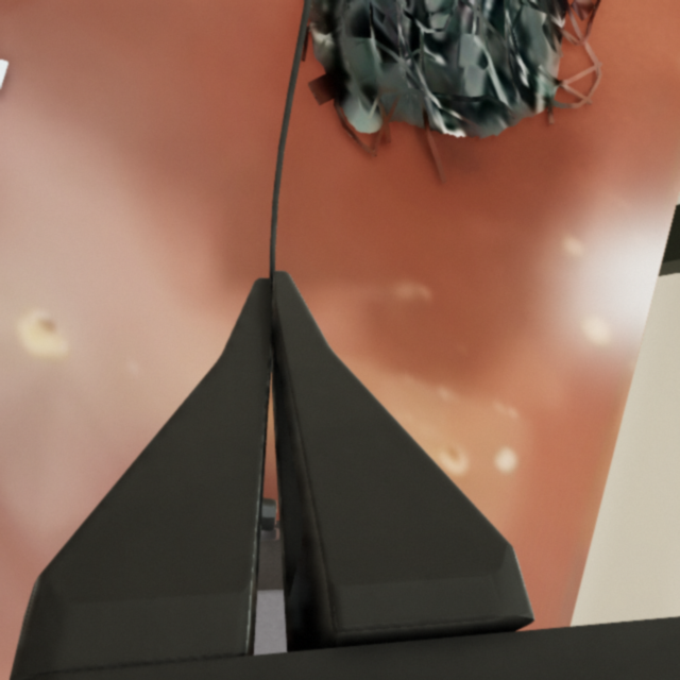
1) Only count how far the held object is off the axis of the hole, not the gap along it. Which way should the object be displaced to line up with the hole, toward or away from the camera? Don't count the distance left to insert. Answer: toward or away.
toward
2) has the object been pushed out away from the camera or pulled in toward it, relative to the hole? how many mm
pushed out away from the camera, 1.6 mm
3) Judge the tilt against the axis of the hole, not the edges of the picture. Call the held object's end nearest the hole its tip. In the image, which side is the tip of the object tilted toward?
Left
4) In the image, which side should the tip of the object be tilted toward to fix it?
Right
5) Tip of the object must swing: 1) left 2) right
2
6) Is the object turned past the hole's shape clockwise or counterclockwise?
clockwise
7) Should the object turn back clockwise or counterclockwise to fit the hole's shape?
counterclockwise
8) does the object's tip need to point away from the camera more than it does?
no
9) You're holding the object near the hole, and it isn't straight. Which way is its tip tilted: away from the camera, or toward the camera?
away
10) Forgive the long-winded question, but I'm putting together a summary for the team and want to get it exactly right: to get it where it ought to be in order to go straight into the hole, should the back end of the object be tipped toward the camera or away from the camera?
Away
